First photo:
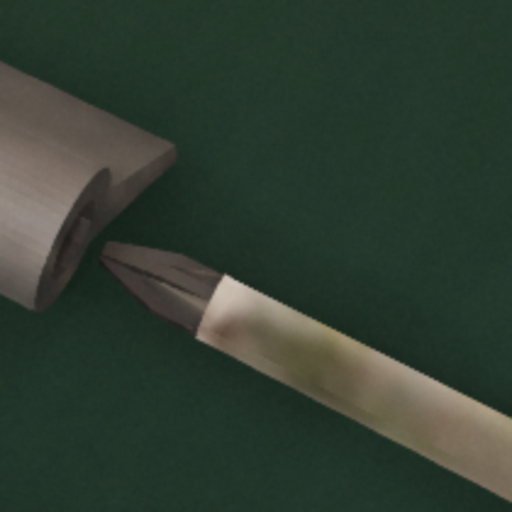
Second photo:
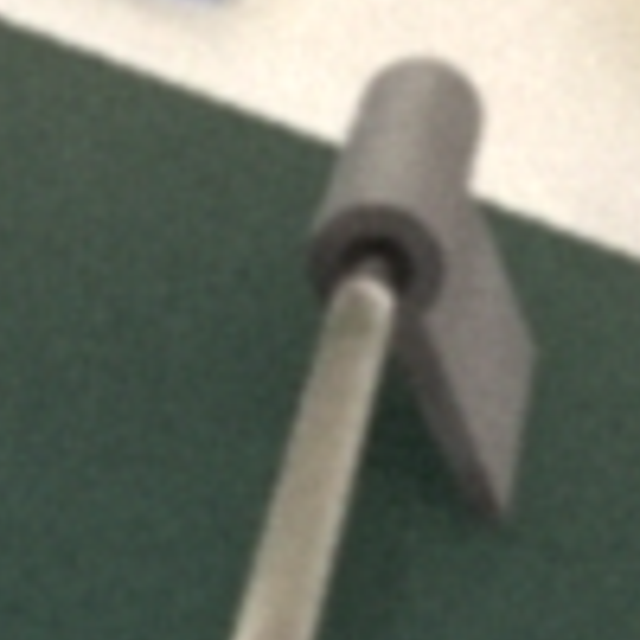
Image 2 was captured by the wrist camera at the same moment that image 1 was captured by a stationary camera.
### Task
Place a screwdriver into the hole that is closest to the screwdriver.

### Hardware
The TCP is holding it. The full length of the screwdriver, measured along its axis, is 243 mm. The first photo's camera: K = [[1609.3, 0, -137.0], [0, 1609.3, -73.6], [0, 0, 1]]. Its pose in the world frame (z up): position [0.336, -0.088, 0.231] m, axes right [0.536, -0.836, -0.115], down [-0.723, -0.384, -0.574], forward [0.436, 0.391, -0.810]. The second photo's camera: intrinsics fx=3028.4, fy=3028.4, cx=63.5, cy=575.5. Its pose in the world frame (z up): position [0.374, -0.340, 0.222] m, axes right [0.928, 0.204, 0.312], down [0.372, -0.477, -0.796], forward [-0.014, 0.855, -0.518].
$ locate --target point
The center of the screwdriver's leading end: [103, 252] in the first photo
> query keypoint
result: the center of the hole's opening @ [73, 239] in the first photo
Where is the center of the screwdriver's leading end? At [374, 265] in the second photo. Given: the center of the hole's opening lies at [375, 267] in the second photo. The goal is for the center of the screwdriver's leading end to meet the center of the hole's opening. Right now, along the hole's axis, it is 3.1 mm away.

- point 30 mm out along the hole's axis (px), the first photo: [404, 411]
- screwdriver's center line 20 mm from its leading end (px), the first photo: [325, 362]
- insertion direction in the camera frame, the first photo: [-0.84, -0.38, 0.39]
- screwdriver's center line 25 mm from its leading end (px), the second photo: [347, 376]
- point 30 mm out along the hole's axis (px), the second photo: [338, 394]
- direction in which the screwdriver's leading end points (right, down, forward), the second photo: [0.19, -0.50, 0.85]
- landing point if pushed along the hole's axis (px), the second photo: [377, 253]
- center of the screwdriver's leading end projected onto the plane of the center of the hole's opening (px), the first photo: [71, 235]
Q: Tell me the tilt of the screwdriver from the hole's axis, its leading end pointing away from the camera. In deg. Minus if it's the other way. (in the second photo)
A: -1
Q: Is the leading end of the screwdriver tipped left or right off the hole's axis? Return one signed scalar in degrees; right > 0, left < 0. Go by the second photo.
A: -1
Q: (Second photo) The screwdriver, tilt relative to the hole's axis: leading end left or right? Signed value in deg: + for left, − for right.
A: +1
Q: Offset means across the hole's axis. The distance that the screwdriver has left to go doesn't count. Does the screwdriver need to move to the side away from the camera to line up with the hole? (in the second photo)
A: Yes
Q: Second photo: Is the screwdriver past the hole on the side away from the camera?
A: No
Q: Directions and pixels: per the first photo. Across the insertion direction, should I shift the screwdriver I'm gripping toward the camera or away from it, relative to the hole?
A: I should shift it away from the camera.
